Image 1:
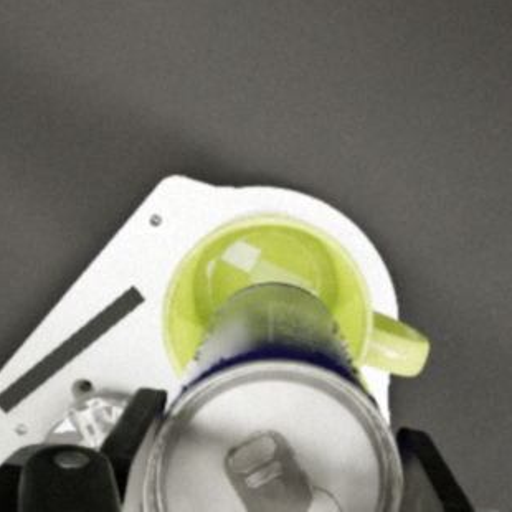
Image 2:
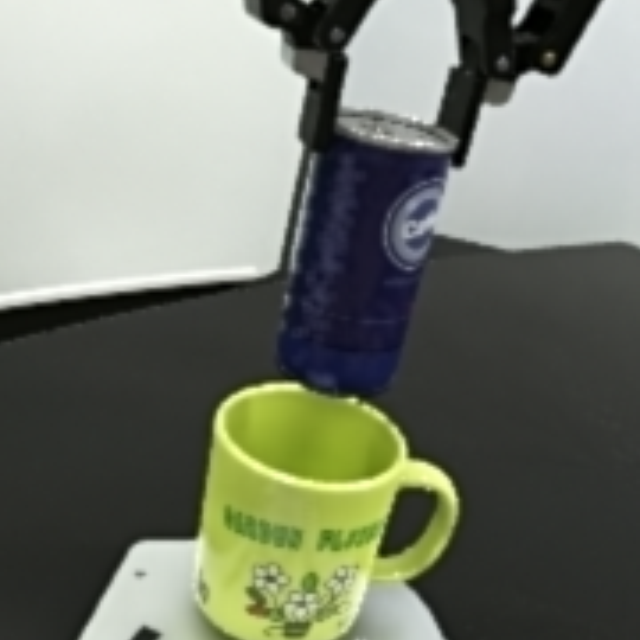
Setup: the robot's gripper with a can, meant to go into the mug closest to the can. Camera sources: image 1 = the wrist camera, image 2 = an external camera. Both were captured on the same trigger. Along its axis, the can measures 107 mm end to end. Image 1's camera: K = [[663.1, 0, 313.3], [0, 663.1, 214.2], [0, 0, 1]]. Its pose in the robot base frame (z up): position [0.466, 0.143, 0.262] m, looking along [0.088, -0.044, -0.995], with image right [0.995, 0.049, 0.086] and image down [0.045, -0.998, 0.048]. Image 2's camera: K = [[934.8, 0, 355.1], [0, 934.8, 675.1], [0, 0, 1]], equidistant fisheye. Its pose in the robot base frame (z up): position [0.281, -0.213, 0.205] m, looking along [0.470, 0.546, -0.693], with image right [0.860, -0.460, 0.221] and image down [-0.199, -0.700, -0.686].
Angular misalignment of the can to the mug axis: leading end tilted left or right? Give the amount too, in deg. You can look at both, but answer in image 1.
right, 1°
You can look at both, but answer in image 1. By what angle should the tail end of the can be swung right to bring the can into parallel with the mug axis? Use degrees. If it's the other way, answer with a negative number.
1
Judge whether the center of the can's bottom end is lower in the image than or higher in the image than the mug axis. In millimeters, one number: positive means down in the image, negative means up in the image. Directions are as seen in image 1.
4
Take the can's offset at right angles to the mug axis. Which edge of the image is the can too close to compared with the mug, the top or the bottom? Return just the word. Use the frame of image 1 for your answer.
bottom
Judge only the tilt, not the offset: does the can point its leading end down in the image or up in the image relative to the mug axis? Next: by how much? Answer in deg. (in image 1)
0°
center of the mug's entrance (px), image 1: [268, 321]
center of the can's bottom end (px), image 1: [272, 352]
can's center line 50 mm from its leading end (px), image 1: [273, 398]
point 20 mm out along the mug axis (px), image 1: [269, 333]
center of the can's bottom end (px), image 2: [334, 369]
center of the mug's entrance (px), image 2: [312, 431]
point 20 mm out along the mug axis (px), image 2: [321, 392]
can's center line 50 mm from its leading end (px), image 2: [358, 260]
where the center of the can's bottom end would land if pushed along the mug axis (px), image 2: [318, 435]
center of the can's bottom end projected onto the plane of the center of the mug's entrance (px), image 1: [270, 331]
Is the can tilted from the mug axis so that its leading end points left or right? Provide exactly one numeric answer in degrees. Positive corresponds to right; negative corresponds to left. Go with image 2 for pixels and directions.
1
